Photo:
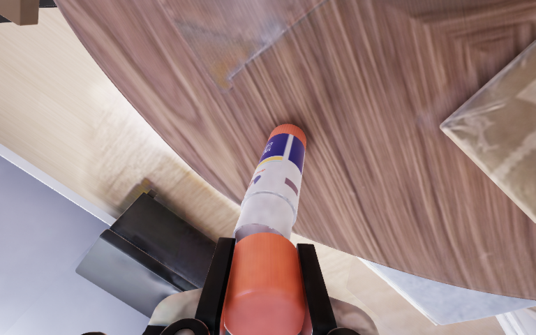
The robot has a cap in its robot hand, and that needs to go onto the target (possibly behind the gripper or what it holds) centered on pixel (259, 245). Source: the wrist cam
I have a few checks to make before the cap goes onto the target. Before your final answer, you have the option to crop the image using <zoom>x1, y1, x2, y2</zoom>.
<zoom>190, 175, 350, 335</zoom>
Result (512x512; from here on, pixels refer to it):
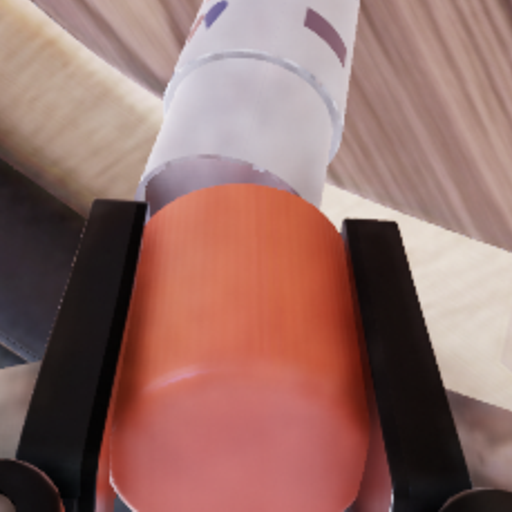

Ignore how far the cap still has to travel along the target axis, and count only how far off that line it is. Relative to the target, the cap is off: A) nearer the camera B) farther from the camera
B

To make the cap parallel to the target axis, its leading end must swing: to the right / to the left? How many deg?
9.7° right

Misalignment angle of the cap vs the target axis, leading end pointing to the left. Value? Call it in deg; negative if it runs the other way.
+9.7

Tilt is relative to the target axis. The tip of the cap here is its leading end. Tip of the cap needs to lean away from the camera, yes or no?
No

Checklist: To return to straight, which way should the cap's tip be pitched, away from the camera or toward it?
The tip should be pitched 9.0° toward the camera.

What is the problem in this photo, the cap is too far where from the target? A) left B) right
B

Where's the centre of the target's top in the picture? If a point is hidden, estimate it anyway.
[223, 223]

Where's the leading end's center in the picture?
[239, 268]

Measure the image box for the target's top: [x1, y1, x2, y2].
[133, 154, 315, 285]

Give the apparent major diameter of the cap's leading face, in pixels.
217

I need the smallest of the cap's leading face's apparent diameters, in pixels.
164

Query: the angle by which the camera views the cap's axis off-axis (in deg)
44.5

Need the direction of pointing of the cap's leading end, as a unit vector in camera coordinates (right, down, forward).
[-0.01, -0.42, 0.91]

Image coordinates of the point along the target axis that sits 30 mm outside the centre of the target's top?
[158, 461]

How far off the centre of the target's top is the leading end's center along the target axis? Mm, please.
4.7 mm

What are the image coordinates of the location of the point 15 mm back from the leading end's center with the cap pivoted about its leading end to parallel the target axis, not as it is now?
[212, 381]

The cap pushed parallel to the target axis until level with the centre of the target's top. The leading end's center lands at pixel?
[246, 239]
